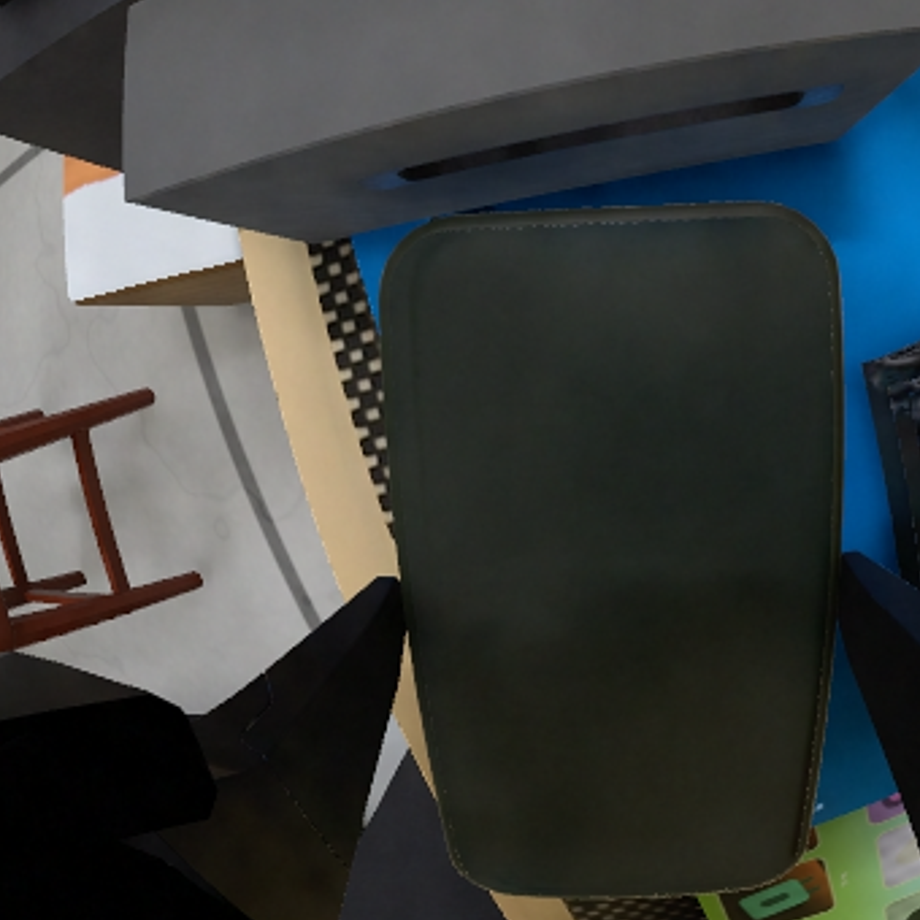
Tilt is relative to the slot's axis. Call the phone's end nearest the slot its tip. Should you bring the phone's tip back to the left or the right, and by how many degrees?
The left, 8°
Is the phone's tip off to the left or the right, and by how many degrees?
The right, 8°
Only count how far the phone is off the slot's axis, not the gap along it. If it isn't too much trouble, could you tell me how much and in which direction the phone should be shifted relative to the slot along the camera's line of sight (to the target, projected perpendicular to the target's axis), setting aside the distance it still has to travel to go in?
11 mm away from the camera
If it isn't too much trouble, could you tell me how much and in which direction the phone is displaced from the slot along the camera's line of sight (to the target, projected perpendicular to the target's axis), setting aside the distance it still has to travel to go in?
11 mm toward the camera
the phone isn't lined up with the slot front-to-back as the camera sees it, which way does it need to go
back, away from the camera
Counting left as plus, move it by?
-2 mm
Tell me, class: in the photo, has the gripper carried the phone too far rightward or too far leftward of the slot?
It has carried it too far leftward.
